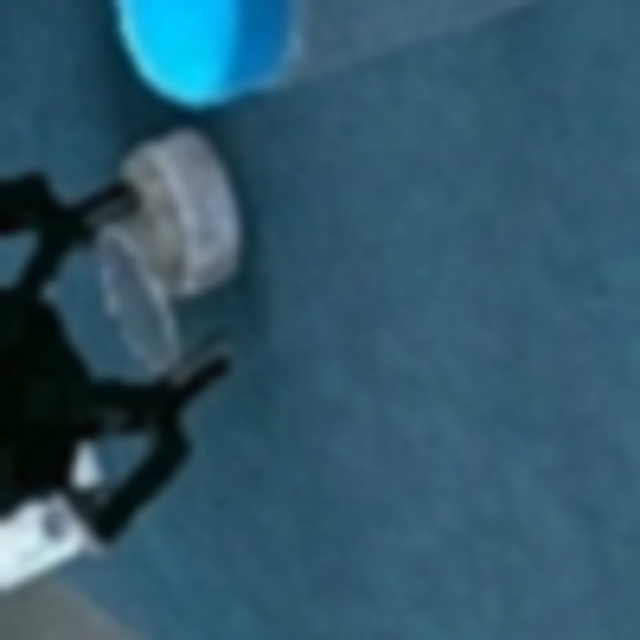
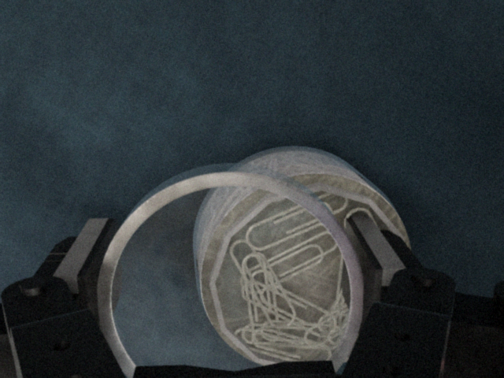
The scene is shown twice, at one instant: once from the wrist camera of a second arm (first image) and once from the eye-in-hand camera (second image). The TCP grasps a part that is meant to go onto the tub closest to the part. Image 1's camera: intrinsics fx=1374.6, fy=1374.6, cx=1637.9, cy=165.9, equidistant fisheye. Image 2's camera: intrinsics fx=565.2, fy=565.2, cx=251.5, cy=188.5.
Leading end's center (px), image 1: (156, 289)
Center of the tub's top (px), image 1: (147, 228)
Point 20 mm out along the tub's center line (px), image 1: (110, 245)
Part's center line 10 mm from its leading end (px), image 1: (138, 301)
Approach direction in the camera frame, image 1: [0.01, -0.28, 0.96]
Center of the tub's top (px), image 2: (312, 283)
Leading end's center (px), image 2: (231, 283)
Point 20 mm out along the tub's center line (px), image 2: (332, 322)
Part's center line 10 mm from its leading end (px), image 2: (232, 300)
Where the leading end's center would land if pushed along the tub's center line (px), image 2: (229, 273)
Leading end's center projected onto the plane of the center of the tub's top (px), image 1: (167, 284)
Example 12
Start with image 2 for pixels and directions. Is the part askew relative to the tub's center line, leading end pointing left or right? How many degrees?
Right, 3 deg
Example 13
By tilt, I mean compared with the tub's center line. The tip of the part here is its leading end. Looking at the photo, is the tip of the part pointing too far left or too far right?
It's pointing too far right.
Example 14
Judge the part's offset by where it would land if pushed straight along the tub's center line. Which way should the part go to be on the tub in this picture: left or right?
right
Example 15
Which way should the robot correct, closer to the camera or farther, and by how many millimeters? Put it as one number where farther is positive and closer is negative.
+12 mm
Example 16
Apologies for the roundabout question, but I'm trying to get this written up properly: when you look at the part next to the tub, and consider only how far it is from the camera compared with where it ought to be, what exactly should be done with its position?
Move it farther from the camera
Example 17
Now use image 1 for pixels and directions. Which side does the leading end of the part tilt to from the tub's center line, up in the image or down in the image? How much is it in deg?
Up, 6 deg
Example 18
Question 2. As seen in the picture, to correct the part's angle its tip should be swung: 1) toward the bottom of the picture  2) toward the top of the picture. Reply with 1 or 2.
1
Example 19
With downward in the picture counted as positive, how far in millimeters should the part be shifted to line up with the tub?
-23 mm
